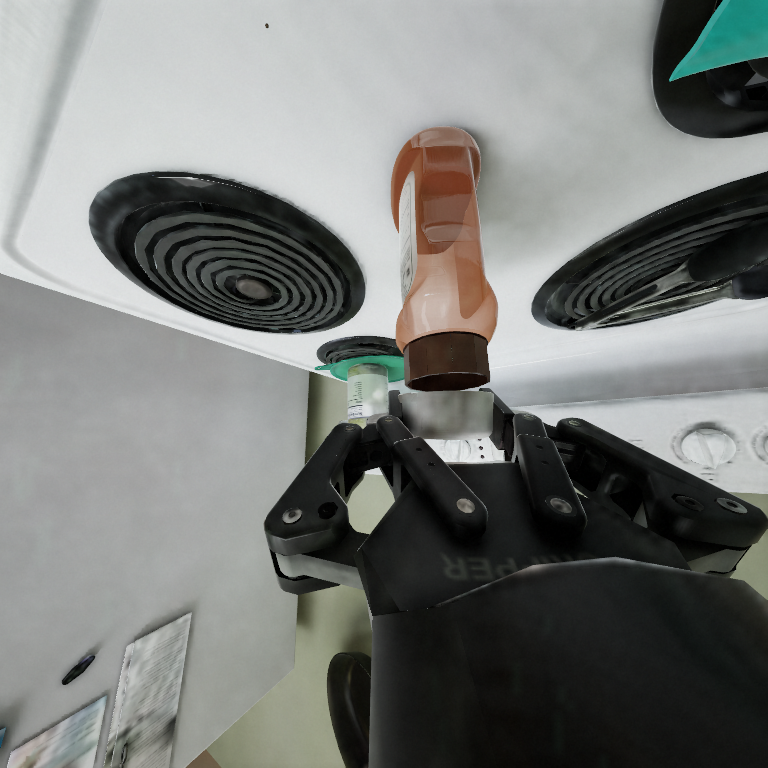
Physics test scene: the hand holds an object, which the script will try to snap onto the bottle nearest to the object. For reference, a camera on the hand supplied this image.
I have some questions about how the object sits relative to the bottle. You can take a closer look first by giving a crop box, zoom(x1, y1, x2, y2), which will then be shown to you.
zoom(370, 310, 540, 480)
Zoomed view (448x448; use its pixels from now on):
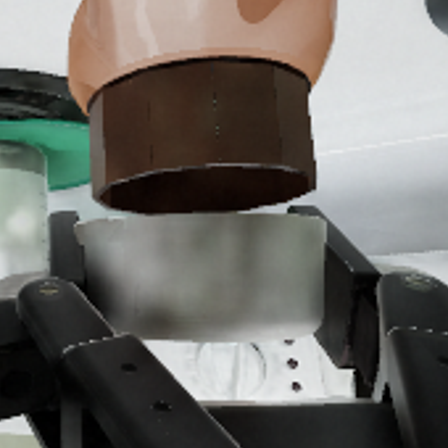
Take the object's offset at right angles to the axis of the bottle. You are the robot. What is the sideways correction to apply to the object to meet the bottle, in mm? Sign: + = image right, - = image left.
+2.1 mm
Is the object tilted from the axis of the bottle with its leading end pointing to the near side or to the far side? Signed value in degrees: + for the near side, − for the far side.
7
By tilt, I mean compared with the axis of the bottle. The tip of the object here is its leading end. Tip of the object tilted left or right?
Right
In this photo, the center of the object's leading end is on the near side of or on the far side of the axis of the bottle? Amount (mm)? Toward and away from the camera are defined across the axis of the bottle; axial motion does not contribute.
Hard to tell from this view: somewhere between 0.0 mm and 11.0 mm to the far side. A closer look or another angle would help.
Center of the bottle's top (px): [202, 194]
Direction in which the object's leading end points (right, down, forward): [0.00, -0.99, 0.12]
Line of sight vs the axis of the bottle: 77 degrees
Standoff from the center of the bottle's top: 5.2 mm
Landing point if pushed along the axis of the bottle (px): [192, 200]
